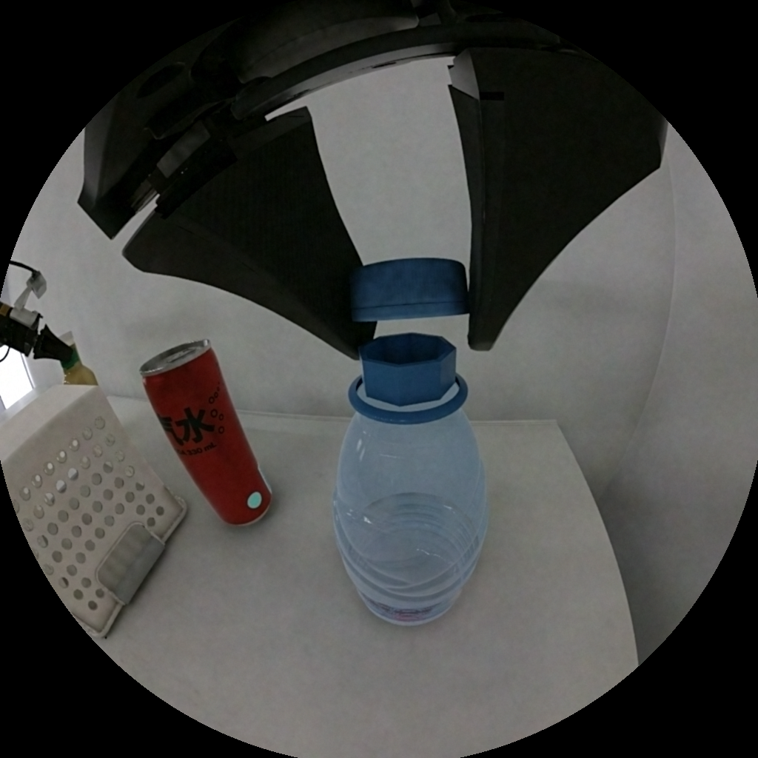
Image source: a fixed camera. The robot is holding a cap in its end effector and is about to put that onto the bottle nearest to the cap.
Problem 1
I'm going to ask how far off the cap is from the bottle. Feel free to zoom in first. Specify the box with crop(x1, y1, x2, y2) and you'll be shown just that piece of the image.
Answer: crop(330, 200, 510, 380)
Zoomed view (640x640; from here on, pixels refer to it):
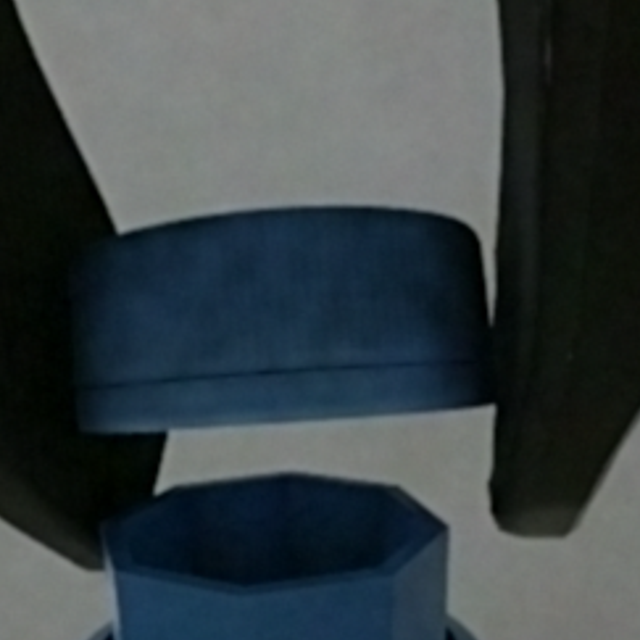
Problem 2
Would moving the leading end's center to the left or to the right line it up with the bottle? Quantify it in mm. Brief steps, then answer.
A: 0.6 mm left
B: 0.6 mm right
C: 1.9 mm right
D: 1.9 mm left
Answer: Leading end at (288, 412), bottle at (269, 521)
Gap along the axis ≈ 6.5 mm
Pushed straight on, it lands at (292, 494)
Its miss has a component of 25.0 px to the right
Scale that way ≈ 13.42 px/mm
Offset = 25.0 / 13.42 = 1.9 mm
Final answer: D
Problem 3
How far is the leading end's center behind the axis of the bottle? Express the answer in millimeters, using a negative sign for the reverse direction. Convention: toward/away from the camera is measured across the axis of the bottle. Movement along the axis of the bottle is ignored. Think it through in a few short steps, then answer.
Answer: Leading end at (288, 412), bottle at (269, 521)
Gap along the axis ≈ 6.5 mm
Pushed straight on, it lands at (292, 494)
Its miss has a component of 25.5 px away from the viewer
Scale that way ≈ 4.35 px/mm
Offset = 25.5 / 4.35 = 5.9 mm
Final answer: 5.9
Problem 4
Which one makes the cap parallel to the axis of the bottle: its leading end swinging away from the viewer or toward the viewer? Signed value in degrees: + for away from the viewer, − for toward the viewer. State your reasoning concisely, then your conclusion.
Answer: If it were straight, the cap would be seen about 77° from end-on
It's seen about 88° from end-on
Its rear end leans 88 - 77 = 11° away from the viewer, so its leading end points toward the viewer
Final answer: 11
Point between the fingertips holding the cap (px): (318, 468)
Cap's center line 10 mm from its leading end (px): (277, 281)
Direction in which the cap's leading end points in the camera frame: [0.09, 0.96, 0.26]
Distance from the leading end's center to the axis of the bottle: 6.1 mm
